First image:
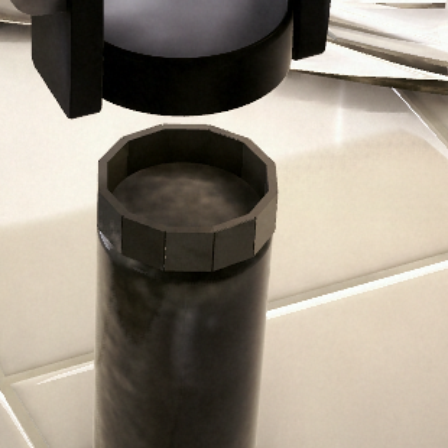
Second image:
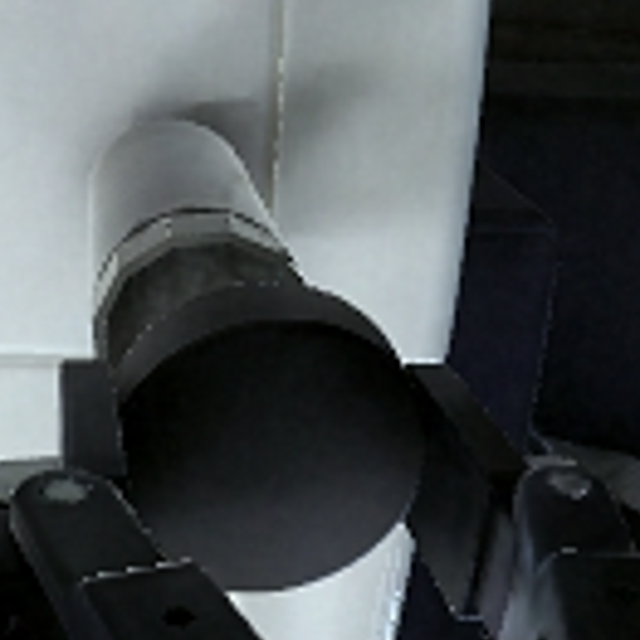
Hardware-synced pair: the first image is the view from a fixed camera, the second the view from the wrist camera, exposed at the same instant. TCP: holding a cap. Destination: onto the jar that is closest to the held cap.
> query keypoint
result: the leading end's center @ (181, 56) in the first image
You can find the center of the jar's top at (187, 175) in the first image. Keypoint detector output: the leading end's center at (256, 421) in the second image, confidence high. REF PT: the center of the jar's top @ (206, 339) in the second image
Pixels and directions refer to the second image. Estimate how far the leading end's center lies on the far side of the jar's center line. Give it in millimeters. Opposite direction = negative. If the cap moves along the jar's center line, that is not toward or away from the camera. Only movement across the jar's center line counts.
-0.3

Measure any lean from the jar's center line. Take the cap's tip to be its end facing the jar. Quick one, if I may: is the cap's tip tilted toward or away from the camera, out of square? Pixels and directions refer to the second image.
Toward

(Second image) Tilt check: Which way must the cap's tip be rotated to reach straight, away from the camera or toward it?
The tip must be rotated 4° away from the camera.
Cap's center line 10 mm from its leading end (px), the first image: (181, 15)
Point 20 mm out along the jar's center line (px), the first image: (191, 100)
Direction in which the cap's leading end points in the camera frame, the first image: [0.01, 0.80, 0.60]
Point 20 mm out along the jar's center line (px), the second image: (220, 391)
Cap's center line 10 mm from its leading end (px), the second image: (267, 459)
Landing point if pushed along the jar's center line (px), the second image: (228, 331)
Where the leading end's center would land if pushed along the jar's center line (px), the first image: (174, 183)

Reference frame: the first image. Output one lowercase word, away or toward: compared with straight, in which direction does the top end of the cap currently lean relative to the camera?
away

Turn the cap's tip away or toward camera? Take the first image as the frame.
away

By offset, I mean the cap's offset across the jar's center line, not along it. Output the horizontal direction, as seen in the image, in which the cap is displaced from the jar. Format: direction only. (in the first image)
left

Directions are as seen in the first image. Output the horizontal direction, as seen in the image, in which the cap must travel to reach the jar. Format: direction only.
right
